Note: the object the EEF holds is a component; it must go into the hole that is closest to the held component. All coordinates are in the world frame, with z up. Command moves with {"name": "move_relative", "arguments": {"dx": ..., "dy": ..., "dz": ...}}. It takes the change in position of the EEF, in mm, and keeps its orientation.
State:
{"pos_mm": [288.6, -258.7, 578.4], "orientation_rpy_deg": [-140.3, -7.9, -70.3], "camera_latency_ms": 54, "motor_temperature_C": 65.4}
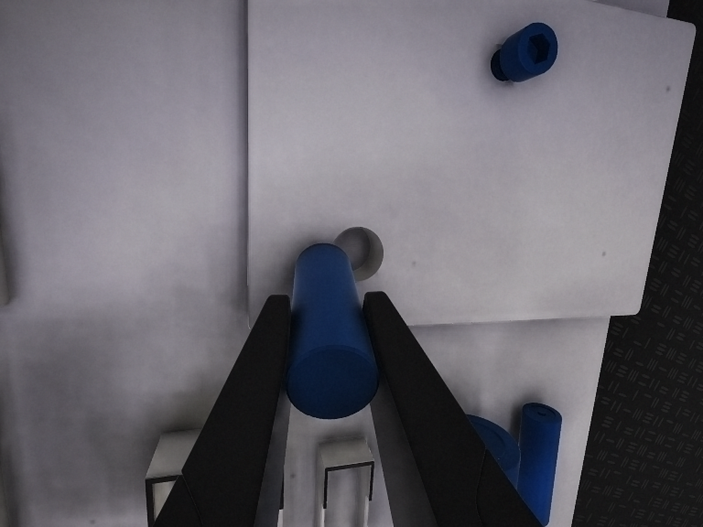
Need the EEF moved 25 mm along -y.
{"name": "move_relative", "arguments": {"dx": 0.0, "dy": -25.0, "dz": 0.0}}

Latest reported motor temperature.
65.4 C
